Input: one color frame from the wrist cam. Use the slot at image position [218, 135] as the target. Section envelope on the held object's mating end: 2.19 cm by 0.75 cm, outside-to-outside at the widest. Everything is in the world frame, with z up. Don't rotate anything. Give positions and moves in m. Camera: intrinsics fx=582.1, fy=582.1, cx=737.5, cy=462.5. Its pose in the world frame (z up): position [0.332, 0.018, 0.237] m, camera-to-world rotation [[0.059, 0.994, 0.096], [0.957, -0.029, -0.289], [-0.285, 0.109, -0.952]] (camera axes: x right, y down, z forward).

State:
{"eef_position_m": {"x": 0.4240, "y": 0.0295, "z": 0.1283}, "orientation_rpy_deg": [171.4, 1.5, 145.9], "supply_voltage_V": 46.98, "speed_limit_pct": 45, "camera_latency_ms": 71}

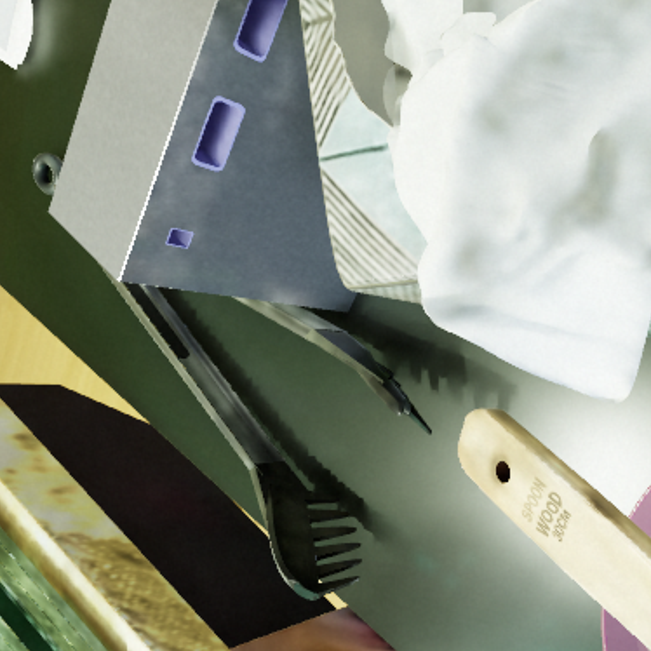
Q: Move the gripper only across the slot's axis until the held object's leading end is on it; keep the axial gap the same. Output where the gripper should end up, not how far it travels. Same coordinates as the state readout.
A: {"x": 0.4193, "y": 0.0337, "z": 0.1091}
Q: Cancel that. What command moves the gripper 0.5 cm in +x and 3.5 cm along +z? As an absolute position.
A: {"x": 0.4290, "y": 0.0295, "z": 0.1633}
